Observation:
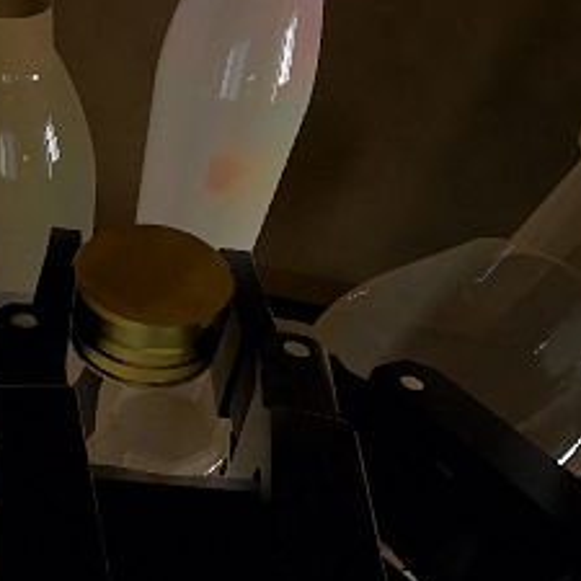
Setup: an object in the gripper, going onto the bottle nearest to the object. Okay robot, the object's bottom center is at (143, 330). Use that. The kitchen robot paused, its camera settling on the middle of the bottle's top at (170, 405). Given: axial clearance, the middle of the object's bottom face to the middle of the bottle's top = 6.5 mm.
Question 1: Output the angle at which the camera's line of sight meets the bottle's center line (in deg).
30
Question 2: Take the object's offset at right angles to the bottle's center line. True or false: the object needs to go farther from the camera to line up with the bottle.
False
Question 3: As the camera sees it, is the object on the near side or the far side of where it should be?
the far side
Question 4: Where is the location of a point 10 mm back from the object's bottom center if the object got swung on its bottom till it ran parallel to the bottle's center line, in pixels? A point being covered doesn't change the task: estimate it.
(149, 303)
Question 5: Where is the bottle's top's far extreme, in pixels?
(183, 347)
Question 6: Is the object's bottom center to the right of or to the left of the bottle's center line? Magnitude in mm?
10 mm left
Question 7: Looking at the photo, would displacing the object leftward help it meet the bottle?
No
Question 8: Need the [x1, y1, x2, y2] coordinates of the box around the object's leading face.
[68, 280, 218, 389]
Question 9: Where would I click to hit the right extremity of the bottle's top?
(241, 423)
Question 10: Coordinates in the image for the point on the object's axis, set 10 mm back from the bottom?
(150, 298)
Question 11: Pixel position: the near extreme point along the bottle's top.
(155, 472)
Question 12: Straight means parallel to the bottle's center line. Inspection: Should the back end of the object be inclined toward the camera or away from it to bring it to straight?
The back end should be inclined 9° toward the camera.
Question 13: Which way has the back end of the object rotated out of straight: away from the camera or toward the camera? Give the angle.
Away from the camera, 9°
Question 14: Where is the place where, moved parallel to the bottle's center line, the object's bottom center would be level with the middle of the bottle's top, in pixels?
(140, 346)
